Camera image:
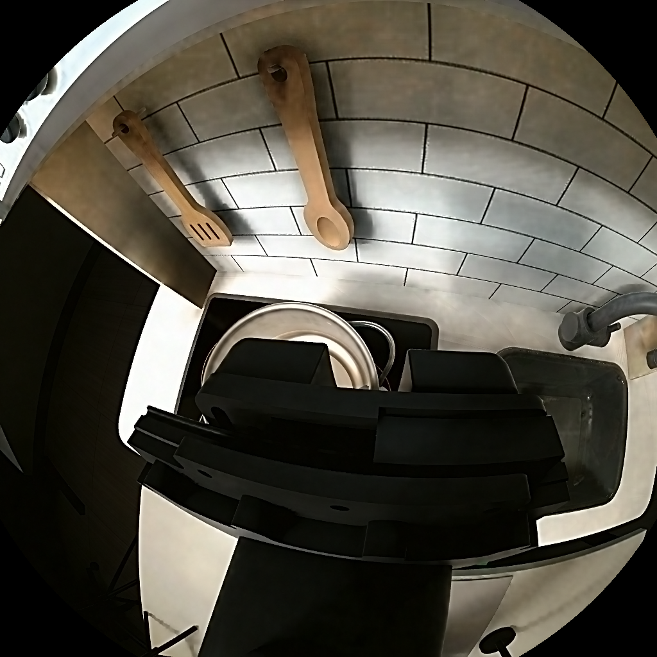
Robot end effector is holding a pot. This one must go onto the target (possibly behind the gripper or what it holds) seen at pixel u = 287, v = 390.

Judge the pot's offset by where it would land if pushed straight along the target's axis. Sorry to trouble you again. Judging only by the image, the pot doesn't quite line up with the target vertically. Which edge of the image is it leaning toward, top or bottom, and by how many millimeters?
Bottom, 1.6 mm

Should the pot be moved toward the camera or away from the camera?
away from the camera

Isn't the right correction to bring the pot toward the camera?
No
